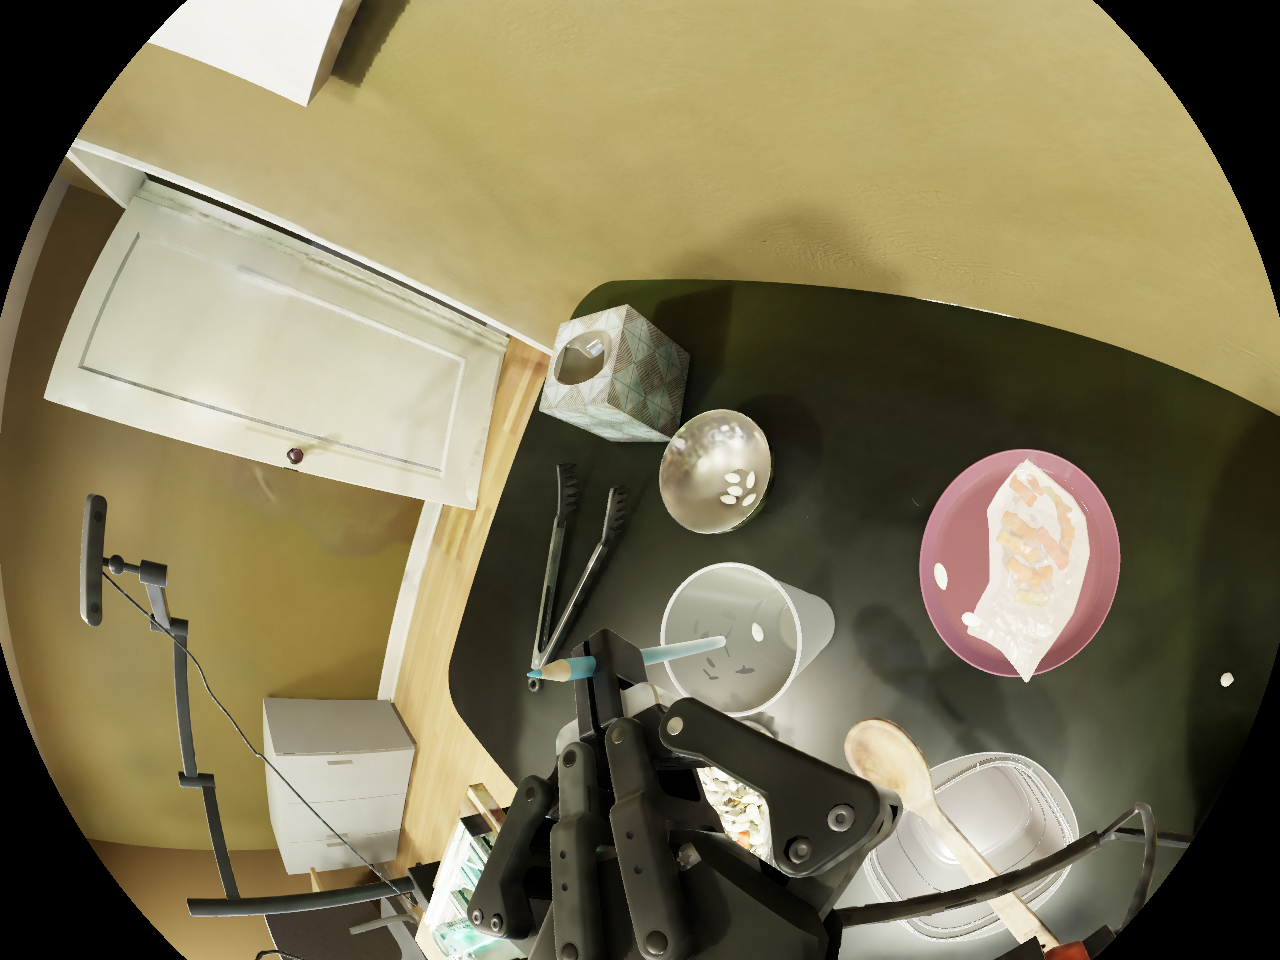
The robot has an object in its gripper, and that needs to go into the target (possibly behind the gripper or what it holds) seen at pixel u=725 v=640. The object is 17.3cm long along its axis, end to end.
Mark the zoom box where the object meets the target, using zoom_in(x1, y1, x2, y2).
zoom_in(640, 500, 900, 760)
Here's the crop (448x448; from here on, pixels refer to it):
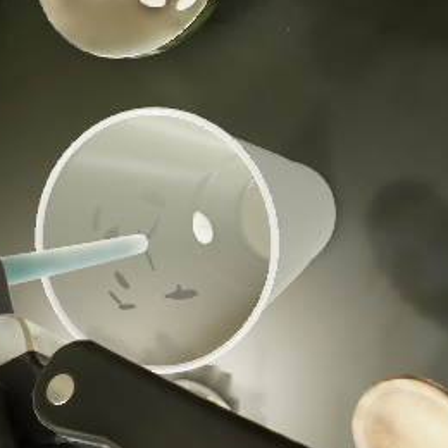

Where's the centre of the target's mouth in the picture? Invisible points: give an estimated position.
[147, 242]

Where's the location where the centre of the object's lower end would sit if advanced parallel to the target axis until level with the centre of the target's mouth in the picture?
[146, 242]

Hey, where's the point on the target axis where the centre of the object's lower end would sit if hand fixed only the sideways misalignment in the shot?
[139, 243]

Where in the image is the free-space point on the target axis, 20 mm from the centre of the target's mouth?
[119, 247]

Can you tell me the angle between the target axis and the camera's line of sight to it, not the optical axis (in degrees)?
27

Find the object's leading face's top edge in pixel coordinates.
[138, 234]

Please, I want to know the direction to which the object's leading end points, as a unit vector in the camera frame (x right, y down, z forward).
[0.46, 0.26, 0.85]

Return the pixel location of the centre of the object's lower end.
[139, 243]

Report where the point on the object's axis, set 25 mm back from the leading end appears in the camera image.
[116, 248]

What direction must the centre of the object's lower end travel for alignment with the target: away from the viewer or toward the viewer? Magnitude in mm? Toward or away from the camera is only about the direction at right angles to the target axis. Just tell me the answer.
0.1 mm toward

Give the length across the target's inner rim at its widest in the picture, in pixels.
253

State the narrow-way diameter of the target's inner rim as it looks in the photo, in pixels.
230

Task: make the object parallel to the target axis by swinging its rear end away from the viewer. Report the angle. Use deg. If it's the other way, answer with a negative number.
+11
